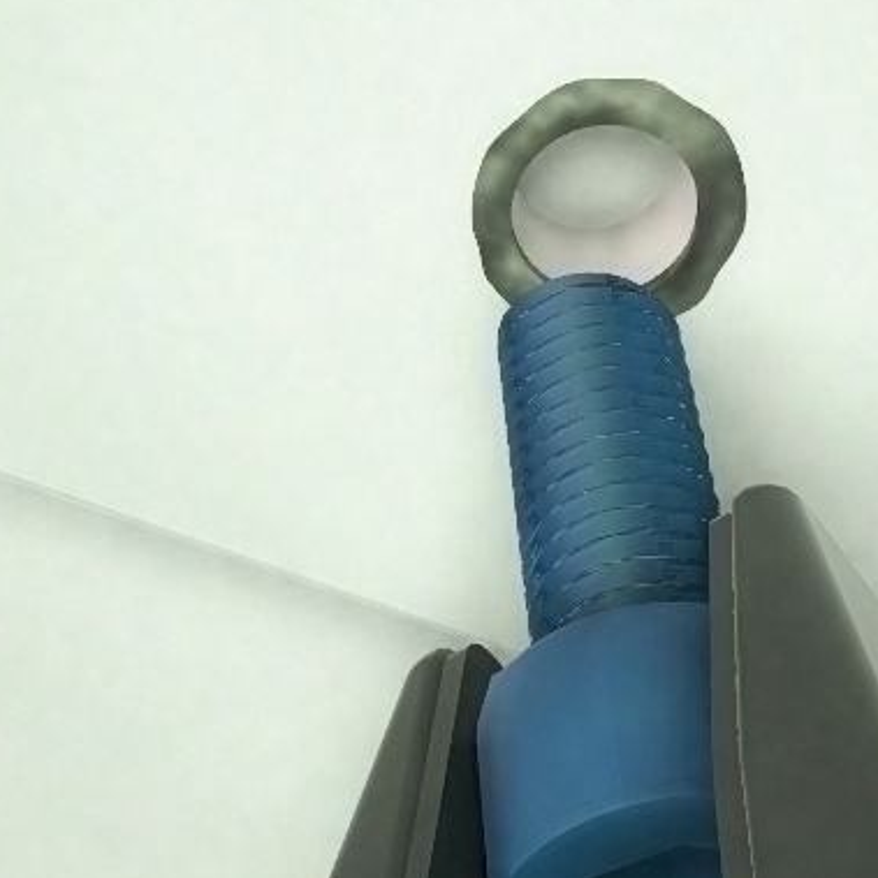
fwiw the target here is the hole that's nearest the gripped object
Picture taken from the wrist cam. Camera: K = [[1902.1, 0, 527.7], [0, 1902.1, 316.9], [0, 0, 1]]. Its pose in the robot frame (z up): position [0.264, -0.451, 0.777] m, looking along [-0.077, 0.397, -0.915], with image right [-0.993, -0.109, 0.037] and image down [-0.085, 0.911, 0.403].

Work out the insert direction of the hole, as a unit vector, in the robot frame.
[0.00, 0.00, -1.00]
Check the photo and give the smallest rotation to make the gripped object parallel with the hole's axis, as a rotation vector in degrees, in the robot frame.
[17, 5, 0]
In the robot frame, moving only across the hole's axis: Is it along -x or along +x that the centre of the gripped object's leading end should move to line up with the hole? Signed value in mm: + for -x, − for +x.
1
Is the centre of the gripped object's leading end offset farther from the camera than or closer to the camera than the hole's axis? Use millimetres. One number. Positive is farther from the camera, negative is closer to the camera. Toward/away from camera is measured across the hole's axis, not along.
3
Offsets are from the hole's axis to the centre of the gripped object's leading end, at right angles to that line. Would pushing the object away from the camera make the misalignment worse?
Yes
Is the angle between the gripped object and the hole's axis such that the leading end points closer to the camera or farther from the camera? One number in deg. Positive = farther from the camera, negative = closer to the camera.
-18
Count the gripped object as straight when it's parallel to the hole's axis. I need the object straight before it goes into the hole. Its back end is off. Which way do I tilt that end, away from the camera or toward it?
Toward the camera.
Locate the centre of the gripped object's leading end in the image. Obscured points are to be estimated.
[587, 339]
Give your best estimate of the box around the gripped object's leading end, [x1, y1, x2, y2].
[497, 269, 677, 405]
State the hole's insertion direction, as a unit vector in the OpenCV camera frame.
[-0.04, -0.40, 0.91]
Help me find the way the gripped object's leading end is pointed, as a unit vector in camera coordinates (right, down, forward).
[-0.09, -0.65, 0.75]
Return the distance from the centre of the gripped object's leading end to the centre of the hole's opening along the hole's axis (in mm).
8 mm
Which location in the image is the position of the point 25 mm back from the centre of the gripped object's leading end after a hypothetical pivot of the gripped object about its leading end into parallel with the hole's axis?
[638, 661]
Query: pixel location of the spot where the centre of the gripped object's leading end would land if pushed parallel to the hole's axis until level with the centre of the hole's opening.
[577, 273]
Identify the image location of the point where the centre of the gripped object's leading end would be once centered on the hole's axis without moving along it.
[618, 276]
